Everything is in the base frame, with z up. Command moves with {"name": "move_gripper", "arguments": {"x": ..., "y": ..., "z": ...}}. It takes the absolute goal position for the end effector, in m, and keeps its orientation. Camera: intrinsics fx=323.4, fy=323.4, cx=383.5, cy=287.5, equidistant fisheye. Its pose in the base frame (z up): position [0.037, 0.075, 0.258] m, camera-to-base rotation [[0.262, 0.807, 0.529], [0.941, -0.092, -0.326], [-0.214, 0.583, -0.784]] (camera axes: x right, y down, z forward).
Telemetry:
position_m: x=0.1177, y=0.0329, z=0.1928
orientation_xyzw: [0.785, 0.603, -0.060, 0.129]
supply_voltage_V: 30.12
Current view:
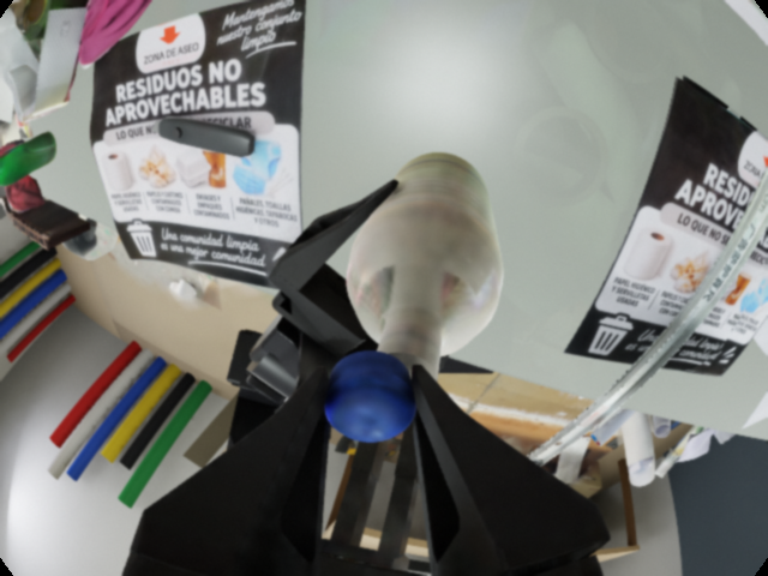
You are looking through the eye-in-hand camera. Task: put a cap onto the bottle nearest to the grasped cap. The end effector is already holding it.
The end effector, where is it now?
x=0.1177, y=0.0329, z=0.1928
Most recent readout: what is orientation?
[0.785, 0.603, -0.060, 0.129]
